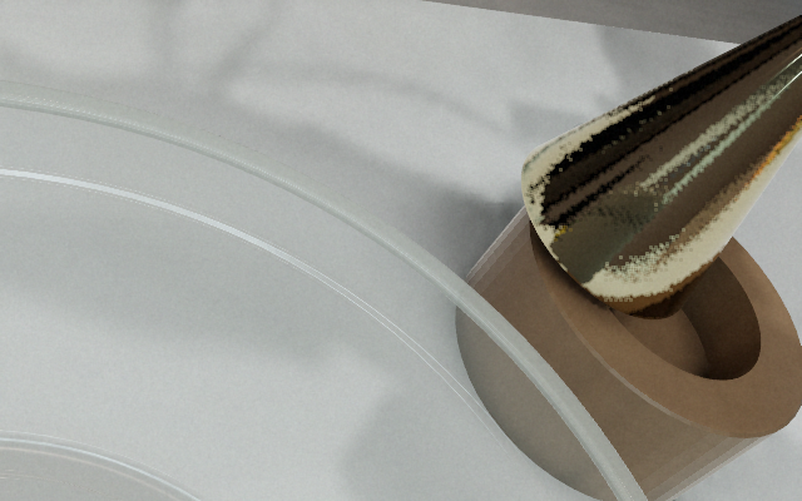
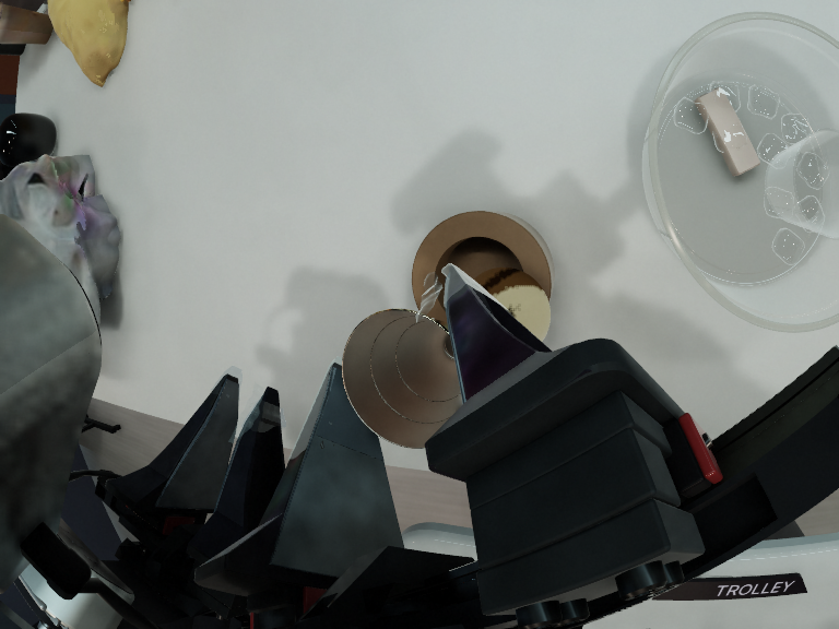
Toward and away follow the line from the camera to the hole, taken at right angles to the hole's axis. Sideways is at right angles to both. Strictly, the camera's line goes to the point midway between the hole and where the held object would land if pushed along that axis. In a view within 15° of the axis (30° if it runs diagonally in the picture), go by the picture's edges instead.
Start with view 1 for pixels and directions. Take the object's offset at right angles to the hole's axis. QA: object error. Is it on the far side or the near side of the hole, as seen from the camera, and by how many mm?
Near side, 6.1 mm
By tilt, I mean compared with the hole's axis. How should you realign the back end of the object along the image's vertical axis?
Tilt it up
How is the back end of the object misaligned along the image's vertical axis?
Tilted down
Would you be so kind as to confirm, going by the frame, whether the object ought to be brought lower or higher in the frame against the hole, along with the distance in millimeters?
Lower, 21.4 mm
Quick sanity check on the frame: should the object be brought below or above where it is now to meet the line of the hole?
Below
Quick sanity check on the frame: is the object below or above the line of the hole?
Above
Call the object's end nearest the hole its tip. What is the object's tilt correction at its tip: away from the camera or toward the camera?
The tip needs 2° away from the camera.
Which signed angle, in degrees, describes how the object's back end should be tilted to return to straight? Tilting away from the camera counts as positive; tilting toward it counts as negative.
-2°
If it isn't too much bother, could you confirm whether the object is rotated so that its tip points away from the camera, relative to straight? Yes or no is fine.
No
